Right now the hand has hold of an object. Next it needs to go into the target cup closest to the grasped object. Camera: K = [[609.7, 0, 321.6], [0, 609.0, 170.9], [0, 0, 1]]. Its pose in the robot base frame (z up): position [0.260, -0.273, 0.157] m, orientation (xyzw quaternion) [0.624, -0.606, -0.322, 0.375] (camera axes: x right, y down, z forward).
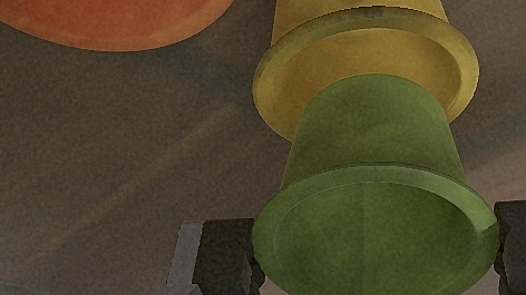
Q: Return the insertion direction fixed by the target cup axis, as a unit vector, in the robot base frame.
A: [0.00, 0.00, -1.00]

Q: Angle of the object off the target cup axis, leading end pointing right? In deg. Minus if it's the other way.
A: 4

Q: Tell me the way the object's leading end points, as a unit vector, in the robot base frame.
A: [-0.23, -0.11, -0.97]

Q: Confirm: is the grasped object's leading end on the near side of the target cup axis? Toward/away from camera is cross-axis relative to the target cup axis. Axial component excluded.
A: no

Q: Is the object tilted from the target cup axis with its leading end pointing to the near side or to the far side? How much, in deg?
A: far side, 14 deg

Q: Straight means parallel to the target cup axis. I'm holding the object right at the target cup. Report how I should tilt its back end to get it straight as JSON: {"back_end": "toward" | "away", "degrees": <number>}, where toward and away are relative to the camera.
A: {"back_end": "away", "degrees": 14}

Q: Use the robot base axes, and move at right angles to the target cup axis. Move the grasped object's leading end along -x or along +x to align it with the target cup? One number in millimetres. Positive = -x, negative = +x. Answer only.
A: -3

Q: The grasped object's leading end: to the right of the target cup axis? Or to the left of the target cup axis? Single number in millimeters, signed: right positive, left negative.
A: 1

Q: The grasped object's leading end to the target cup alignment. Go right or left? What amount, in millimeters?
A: left, 1 mm
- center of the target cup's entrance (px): [365, 96]
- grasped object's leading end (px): [371, 130]
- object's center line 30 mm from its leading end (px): [373, 224]
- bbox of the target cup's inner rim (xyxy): [271, 30, 460, 147]
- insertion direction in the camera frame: [-0.05, -0.86, 0.51]
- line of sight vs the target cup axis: 53 deg
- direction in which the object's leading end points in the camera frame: [0.04, -0.71, 0.70]
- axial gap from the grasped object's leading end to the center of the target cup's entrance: 8 mm
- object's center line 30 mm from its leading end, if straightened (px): [384, 242]
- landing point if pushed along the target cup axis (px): [368, 105]
